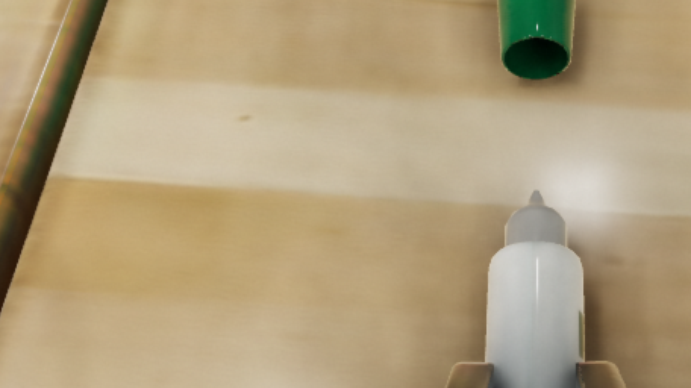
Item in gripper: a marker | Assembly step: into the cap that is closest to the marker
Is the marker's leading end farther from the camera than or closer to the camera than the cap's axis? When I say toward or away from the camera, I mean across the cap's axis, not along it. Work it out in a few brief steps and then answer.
Leading end at (536, 191), cap at (535, 58)
Gap along the axis ≈ 33.3 mm
Pushed straight in, it lands at (537, 52)
Its miss has a component of 6.1 px closer to the camera
Scale that way ≈ 3.0 px/mm
Offset = 6.1 / 3.0 = 2.0 mm
So: Closer
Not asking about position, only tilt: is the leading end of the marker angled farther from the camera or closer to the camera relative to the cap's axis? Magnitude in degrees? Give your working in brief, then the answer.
If it were straight, the marker would be seen about 61° from end-on
It's seen about 58° from end-on
Its rear end leans 61 - 58 = 3° closer to the camera, so its leading end points farther from the camera
So: 3° farther
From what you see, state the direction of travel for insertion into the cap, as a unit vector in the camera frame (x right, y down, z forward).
[0.03, -0.93, 0.37]
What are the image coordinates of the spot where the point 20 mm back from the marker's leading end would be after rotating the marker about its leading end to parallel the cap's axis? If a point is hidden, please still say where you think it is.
(535, 286)
